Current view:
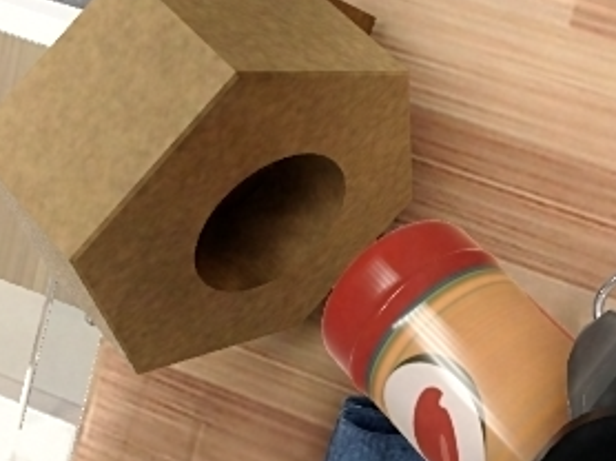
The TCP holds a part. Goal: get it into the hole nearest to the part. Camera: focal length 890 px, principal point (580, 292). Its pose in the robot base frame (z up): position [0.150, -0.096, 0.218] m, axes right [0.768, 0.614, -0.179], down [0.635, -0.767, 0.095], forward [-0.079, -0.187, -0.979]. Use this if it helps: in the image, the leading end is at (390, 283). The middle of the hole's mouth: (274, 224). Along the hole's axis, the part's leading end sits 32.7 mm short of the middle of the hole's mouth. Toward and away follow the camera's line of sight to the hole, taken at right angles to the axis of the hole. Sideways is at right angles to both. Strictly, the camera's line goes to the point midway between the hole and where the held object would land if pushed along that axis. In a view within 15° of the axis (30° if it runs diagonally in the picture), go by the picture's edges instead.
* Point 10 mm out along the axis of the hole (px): (304, 254)
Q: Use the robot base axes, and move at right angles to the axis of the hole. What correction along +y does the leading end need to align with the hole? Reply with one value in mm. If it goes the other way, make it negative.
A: -10.8
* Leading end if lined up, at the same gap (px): (375, 326)
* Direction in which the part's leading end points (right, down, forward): [-0.69, -0.62, 0.38]
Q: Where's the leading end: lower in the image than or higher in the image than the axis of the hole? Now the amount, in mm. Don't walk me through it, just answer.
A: 7.9 mm higher
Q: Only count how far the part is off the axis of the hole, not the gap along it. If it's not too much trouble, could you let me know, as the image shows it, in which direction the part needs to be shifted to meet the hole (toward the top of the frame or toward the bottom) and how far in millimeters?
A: Toward the bottom of the frame, 7.9 mm
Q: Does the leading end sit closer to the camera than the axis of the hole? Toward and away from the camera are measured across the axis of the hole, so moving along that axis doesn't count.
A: Yes
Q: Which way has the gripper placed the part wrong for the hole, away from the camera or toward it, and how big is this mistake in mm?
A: Toward the camera, 9.5 mm.
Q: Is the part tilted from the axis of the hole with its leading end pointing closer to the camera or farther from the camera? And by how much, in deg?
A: 5° farther
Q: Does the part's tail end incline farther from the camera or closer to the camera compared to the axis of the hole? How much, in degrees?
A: 5° closer
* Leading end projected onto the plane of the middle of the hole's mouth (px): (284, 179)
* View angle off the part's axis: 59°
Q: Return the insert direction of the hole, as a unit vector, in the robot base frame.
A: [-0.98, 0.00, -0.22]
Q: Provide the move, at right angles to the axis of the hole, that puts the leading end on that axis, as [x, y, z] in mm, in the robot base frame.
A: [1.3, -10.8, -5.8]
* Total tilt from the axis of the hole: 5°
